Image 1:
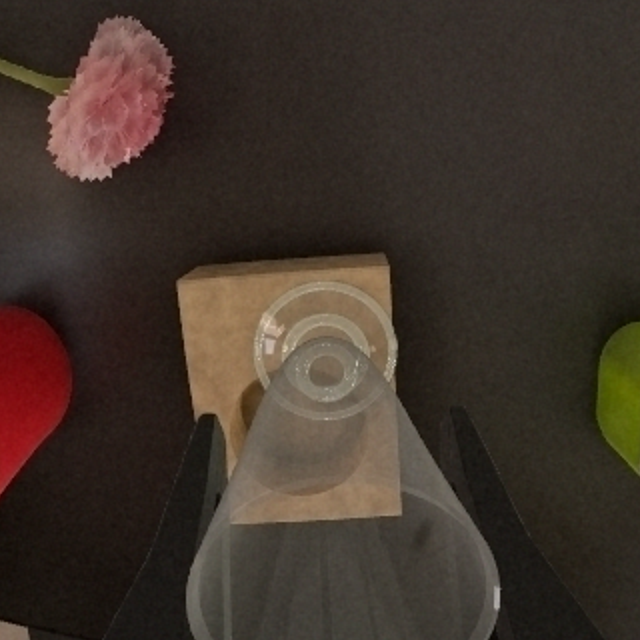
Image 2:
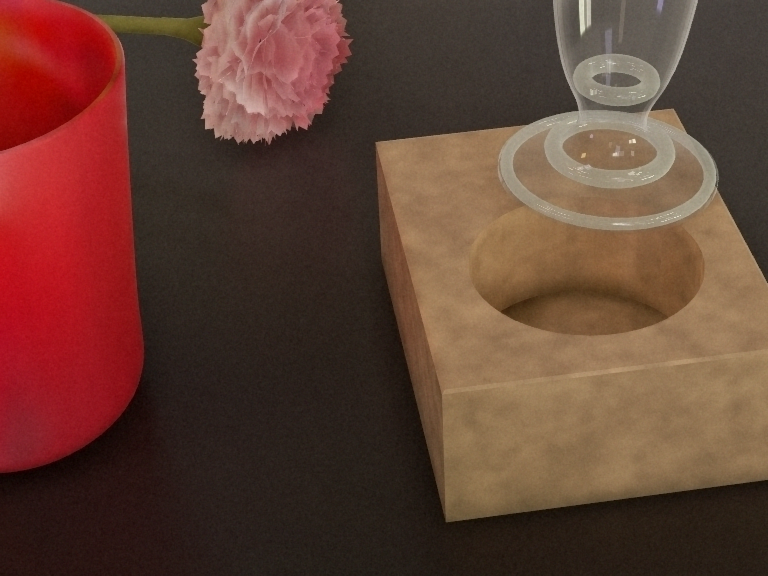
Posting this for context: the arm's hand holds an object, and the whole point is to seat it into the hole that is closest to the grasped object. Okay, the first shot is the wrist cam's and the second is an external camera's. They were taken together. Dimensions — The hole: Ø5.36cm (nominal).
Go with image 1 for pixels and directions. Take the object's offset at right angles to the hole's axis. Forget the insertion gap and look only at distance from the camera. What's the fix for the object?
Move it away from the camera.
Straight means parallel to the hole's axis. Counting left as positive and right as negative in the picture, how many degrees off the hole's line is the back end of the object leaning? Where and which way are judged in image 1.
-3°
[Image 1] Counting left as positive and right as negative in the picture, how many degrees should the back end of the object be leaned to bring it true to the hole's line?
3°
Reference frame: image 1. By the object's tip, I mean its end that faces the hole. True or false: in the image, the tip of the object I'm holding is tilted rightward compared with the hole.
False
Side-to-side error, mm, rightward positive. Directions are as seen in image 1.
5 mm
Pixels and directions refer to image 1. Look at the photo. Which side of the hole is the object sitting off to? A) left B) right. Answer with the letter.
B
